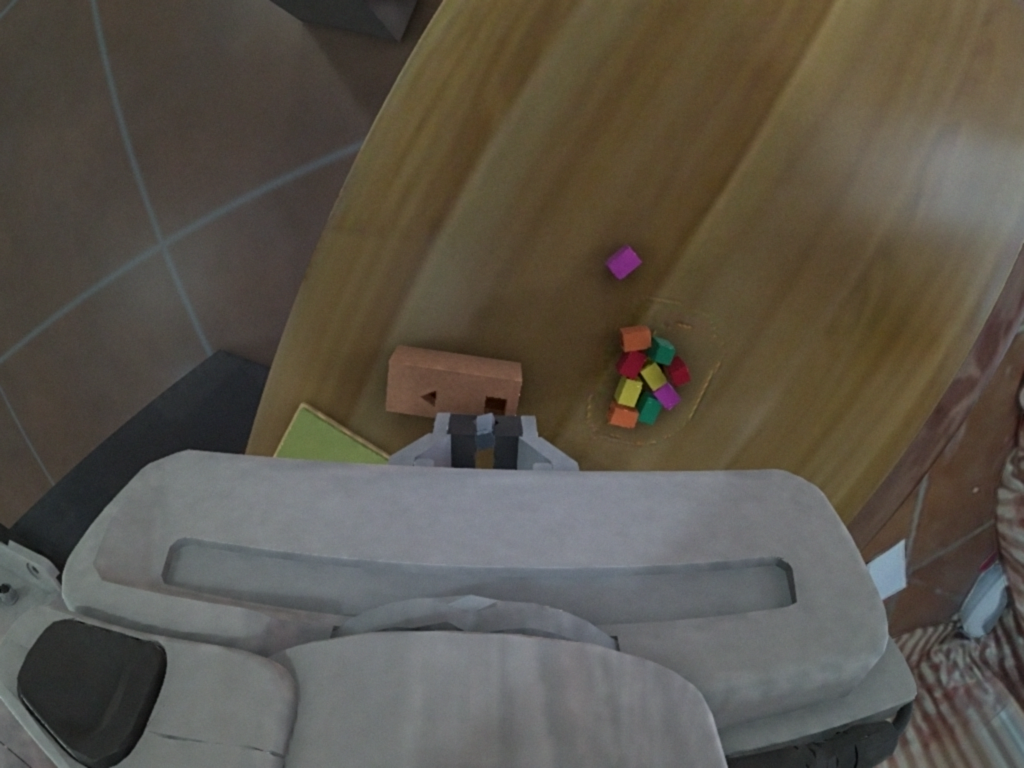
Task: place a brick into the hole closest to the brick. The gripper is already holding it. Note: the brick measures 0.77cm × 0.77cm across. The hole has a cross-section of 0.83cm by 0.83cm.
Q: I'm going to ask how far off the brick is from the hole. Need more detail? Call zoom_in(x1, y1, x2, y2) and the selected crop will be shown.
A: zoom_in(430, 370, 530, 470)
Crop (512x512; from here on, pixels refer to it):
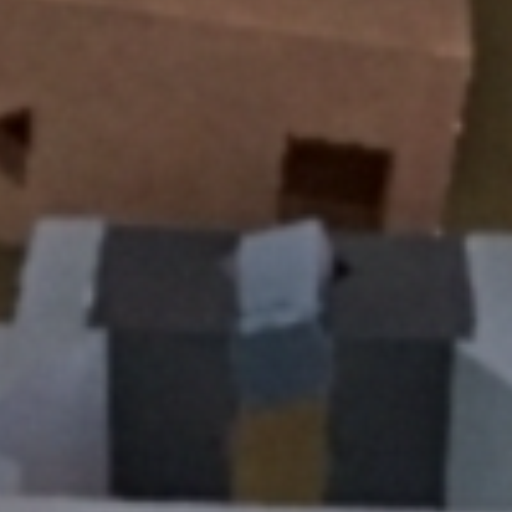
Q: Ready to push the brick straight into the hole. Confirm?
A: No. Tilt the brick's back end 8° closer to the camera, pivoting on its leading end. Turn it 26° clockwise, as seen from its back end. Shift the brick 3 mm right and 3 mm closer to the camera. Then slide it straight in.
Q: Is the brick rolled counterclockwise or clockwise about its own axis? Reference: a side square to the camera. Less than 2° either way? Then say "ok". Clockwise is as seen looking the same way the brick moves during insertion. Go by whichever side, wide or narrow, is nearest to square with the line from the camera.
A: counterclockwise
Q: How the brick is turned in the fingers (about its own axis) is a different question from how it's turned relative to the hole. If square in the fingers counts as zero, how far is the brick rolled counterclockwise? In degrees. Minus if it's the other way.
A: +19
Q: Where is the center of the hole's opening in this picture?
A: [334, 192]
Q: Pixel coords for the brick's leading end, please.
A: [285, 270]
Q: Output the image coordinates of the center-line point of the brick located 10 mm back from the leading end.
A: [280, 354]
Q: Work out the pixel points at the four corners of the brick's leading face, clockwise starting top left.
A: [218, 242], [318, 216], [351, 297], [252, 322]
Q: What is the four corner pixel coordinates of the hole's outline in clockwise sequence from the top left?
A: [287, 134], [397, 150], [380, 248], [271, 233]
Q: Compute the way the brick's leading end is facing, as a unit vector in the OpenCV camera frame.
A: [-0.01, -0.53, 0.85]
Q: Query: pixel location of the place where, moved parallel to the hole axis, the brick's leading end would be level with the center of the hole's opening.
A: [288, 226]
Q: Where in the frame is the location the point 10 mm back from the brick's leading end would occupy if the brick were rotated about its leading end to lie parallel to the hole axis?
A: [281, 336]
